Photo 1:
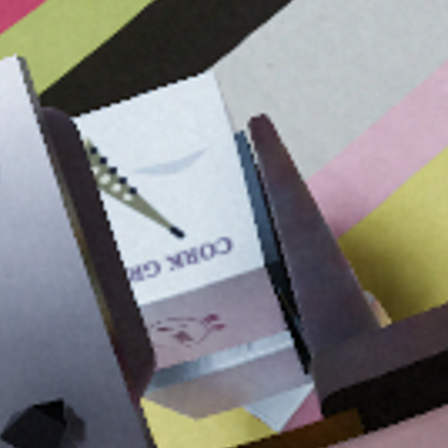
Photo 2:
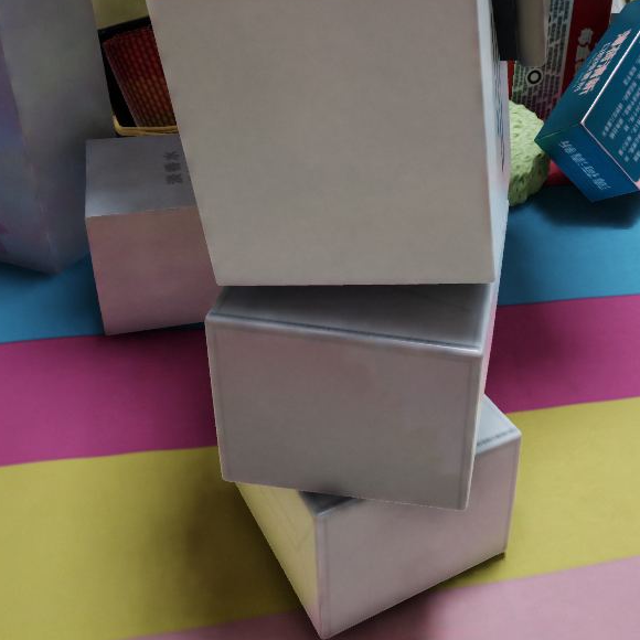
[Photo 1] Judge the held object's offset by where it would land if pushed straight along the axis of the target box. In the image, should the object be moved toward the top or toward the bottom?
Top
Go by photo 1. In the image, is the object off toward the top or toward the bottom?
Bottom
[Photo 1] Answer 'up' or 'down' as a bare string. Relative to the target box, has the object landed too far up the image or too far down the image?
down
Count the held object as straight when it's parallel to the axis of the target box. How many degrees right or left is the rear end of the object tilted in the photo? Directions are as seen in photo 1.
8.6° right.
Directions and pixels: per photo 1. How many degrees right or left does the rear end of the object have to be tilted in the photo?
8.6° left.
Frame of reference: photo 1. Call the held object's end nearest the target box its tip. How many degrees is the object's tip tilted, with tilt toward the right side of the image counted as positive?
-8.6°
